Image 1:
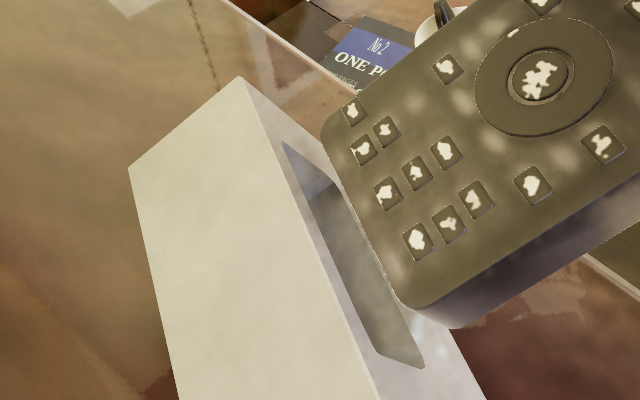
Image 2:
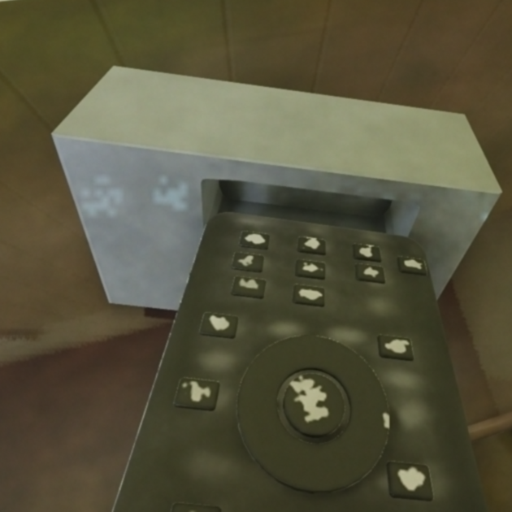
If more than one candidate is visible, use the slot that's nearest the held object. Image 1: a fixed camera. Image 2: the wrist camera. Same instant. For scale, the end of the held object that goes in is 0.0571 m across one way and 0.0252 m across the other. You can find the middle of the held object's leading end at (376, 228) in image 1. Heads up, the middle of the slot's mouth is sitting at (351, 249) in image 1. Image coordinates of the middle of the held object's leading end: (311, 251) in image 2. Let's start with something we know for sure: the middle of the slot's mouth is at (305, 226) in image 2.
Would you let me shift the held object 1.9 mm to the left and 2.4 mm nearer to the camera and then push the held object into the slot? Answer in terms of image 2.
Yes. It's already straight, so go ahead.
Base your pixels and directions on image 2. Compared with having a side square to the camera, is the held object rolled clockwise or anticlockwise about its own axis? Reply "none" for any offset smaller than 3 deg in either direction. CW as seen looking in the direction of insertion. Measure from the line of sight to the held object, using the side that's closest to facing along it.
Clockwise
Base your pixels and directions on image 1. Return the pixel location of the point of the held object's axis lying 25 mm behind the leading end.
(464, 167)
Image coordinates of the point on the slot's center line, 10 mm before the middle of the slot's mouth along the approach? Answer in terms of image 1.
(385, 226)
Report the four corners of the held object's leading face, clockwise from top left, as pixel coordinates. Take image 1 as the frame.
(314, 132), (359, 169), (446, 334), (401, 311)
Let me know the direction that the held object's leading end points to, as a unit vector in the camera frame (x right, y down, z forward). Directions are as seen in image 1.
[-0.77, 0.57, 0.28]
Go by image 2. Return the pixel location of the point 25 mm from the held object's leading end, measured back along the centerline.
(308, 328)
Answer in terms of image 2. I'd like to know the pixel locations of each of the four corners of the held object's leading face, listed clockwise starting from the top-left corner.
(217, 208), (415, 235), (390, 288), (217, 266)
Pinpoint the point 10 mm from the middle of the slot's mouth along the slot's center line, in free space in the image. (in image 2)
(304, 252)
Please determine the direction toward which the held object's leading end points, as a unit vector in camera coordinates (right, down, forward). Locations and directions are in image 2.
[0.05, -0.67, 0.74]
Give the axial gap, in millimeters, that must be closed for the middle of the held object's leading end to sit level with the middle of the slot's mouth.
7.4 mm
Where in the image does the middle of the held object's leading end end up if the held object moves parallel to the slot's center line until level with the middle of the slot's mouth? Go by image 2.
(312, 233)
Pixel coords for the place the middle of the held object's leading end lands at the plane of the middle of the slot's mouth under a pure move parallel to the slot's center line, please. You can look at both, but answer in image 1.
(352, 245)
